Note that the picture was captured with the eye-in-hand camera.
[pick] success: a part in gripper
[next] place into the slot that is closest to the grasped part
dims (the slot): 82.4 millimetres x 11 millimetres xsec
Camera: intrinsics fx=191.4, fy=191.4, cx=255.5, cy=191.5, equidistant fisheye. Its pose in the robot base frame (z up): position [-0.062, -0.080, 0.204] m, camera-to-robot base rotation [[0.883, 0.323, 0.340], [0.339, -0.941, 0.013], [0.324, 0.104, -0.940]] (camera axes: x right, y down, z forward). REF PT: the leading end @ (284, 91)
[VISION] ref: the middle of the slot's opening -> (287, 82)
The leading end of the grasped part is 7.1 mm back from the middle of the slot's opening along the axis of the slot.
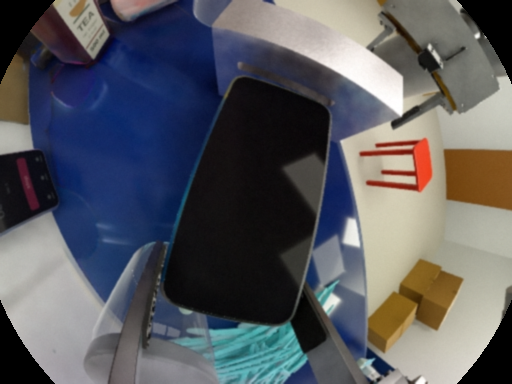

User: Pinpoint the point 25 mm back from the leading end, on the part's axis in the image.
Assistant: (278, 114)
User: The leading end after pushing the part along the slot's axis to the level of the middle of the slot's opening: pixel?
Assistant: (287, 84)
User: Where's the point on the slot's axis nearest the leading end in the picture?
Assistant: (284, 89)
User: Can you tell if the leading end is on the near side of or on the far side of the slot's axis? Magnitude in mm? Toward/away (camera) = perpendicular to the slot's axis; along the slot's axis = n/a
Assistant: Far side, 2 mm
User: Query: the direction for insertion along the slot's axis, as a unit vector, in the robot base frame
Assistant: [0.00, 1.00, 0.00]
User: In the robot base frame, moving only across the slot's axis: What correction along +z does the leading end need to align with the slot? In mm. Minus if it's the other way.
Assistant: 2
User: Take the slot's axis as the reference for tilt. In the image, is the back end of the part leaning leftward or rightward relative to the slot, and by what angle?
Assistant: Rightward, 4°
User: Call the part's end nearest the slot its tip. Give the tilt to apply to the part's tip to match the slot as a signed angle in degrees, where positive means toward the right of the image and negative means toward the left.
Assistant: +4°
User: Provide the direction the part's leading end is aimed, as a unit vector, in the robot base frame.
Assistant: [0.00, 0.97, -0.25]
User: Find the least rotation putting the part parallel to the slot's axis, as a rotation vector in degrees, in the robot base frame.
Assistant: [14, 0, 0]
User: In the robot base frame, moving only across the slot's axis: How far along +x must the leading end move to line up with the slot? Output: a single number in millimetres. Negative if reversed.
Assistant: -1
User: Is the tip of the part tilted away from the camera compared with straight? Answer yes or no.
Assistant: yes
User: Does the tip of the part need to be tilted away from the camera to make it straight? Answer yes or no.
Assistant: no
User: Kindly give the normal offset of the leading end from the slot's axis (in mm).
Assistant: 2 mm
